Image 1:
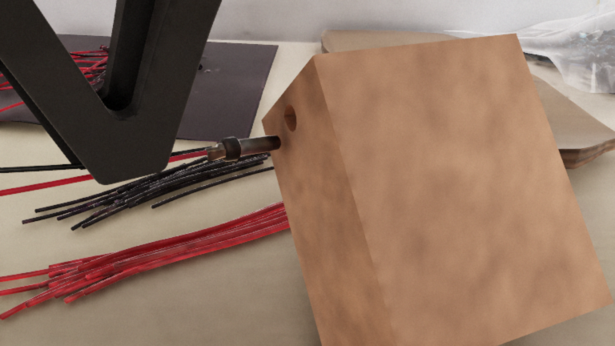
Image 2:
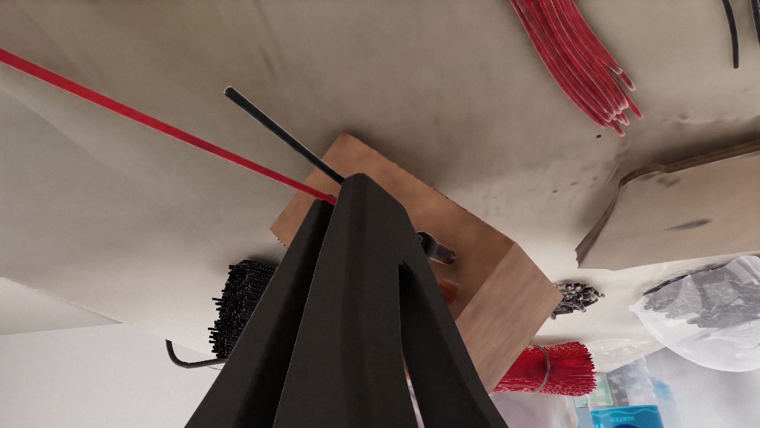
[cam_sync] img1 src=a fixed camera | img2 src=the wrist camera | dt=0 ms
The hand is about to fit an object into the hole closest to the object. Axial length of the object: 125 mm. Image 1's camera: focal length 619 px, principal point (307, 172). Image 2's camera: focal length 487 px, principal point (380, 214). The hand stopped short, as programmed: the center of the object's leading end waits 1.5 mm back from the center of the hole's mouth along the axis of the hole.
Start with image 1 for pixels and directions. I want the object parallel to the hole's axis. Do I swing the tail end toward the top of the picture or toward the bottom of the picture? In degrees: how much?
down, 1°
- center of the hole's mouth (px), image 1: (290, 117)
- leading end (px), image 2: (450, 257)
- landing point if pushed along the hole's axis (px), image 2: (452, 259)
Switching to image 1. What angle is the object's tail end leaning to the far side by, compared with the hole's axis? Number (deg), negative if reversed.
-6
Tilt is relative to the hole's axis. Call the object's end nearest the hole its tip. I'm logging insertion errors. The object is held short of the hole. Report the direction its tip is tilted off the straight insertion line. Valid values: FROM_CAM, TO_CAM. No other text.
FROM_CAM
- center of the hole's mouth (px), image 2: (445, 291)
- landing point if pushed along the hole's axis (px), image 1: (284, 141)
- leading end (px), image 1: (278, 142)
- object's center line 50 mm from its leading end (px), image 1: (62, 174)
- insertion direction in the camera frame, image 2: [0.50, 0.36, 0.79]
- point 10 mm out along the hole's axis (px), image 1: (250, 123)
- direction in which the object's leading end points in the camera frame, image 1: [0.86, -0.16, 0.49]
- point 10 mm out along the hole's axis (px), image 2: (427, 281)
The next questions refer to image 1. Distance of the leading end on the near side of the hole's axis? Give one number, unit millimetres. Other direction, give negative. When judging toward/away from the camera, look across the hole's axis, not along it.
-6
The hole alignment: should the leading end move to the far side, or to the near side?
near side
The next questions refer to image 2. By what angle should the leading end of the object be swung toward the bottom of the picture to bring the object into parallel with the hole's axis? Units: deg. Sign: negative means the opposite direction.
4
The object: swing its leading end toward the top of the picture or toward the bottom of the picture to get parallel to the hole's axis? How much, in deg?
down, 4°
